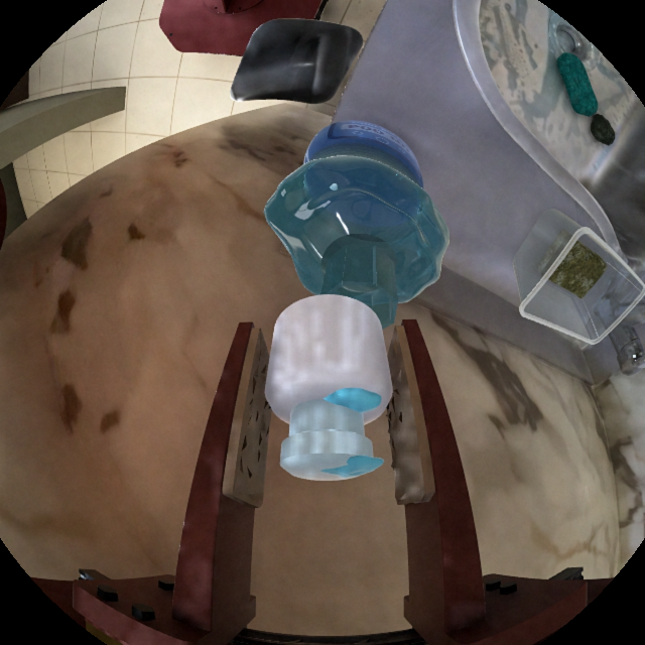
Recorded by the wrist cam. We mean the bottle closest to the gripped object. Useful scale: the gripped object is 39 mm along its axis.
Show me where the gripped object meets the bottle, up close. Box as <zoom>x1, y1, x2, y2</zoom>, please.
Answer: <zoom>190, 260, 470, 540</zoom>
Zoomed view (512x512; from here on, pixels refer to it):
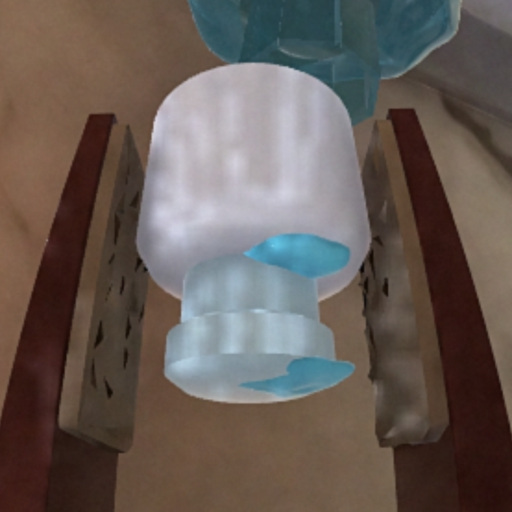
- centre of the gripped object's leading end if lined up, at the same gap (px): [304, 148]
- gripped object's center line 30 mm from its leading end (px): [254, 323]
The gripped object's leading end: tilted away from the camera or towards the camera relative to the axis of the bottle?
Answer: away
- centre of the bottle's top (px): [308, 92]
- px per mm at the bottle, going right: 5.8
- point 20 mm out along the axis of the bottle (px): [301, 191]
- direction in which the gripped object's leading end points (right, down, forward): [0.00, -0.70, 0.72]
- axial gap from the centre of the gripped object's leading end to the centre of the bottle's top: 12.0 mm
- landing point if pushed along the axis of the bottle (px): [260, 86]
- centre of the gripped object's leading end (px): [252, 140]
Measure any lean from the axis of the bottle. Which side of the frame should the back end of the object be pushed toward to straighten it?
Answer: Left
